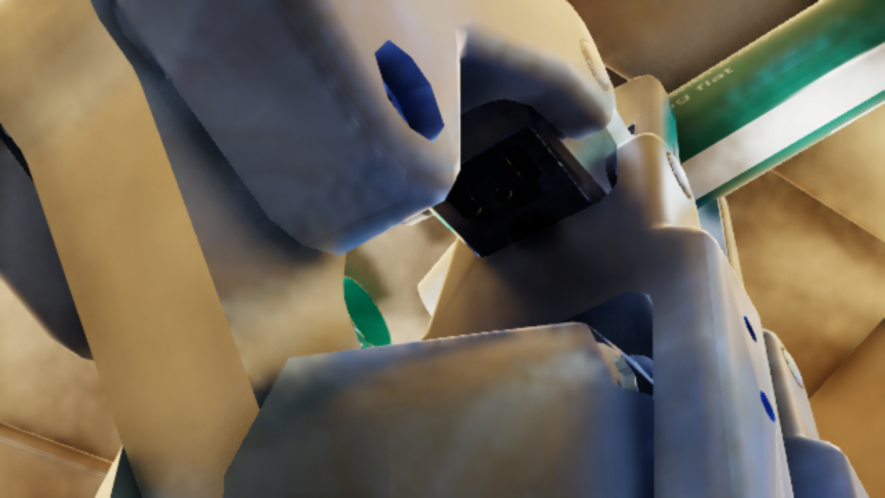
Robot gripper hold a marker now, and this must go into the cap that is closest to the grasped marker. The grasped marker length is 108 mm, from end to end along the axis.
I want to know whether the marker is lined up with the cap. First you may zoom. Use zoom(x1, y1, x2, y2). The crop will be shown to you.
zoom(290, 260, 510, 480)
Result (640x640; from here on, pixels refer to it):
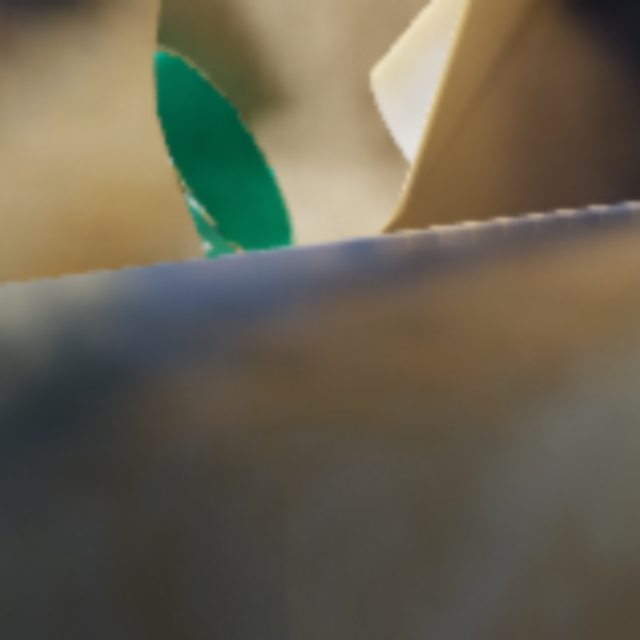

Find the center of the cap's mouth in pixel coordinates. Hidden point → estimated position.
(218, 157)

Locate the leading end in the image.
(410, 129)

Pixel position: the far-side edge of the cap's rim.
(252, 138)

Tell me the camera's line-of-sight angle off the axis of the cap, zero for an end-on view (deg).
71.1°

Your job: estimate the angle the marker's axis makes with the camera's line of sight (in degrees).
74.7°

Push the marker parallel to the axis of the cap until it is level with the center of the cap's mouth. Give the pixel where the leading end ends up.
(249, 228)

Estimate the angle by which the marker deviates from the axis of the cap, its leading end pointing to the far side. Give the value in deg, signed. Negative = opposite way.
0.4

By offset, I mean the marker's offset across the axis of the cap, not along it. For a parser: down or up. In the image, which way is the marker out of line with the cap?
down

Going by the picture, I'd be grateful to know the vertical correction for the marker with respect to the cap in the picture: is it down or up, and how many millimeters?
Up, 4.5 mm

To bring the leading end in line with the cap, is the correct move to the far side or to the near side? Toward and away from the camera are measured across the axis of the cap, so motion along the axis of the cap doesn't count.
far side

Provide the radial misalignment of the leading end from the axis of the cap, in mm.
4.9 mm
